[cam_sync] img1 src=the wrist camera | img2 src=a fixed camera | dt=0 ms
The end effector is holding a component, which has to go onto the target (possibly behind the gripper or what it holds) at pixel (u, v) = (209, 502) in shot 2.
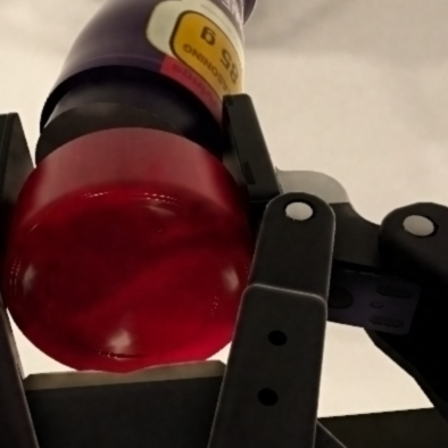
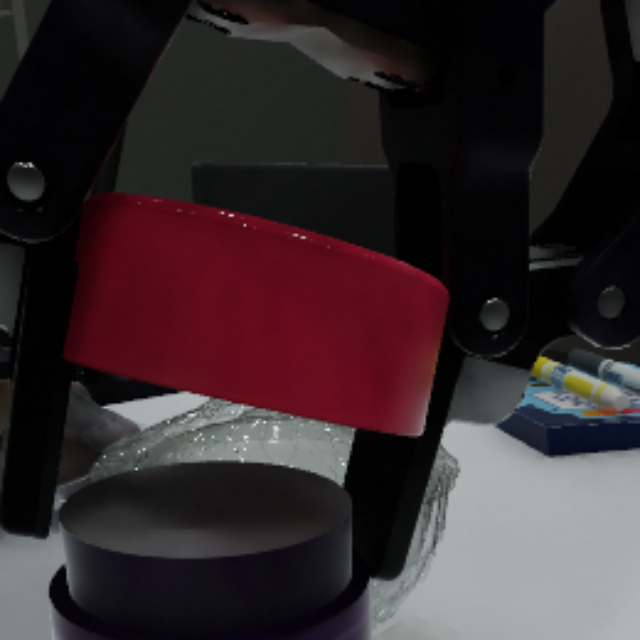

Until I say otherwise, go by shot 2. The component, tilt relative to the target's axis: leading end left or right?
Left

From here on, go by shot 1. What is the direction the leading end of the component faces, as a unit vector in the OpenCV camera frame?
[-0.01, -0.50, 0.86]

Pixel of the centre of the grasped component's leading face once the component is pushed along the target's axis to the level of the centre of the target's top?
(145, 182)

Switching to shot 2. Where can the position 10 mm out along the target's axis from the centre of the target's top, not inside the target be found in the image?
(204, 436)

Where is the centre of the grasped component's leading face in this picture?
(248, 396)

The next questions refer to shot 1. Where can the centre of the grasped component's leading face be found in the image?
(130, 228)

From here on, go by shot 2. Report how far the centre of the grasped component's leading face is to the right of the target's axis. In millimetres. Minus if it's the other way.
6.4

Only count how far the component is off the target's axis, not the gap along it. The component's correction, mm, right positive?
-6.4 mm

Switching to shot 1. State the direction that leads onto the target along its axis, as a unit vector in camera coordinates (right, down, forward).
[0.23, -0.62, 0.75]

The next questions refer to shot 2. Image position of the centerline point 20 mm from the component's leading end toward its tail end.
(274, 251)

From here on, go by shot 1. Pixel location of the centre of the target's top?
(118, 176)

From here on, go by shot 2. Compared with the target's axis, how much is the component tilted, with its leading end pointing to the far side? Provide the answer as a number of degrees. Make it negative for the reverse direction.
-10

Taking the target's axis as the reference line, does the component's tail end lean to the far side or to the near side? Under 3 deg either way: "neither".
Far side

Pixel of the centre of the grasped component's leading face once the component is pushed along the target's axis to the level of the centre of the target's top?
(253, 501)

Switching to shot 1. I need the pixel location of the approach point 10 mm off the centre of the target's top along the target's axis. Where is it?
(108, 204)

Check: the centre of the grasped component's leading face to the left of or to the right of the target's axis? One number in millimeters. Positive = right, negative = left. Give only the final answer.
6.3
